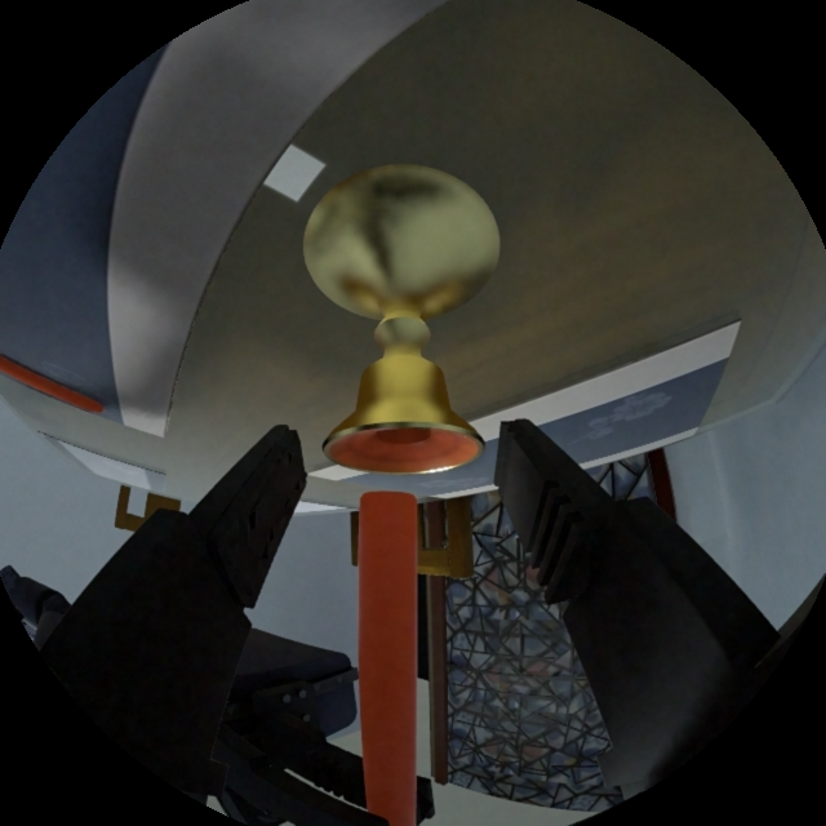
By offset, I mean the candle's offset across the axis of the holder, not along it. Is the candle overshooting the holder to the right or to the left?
left
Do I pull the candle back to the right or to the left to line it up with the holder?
right
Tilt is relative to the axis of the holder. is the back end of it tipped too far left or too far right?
left
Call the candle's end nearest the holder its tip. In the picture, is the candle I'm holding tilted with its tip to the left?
No
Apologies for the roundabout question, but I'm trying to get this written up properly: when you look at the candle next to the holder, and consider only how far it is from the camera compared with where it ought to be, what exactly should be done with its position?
Move it farther from the camera
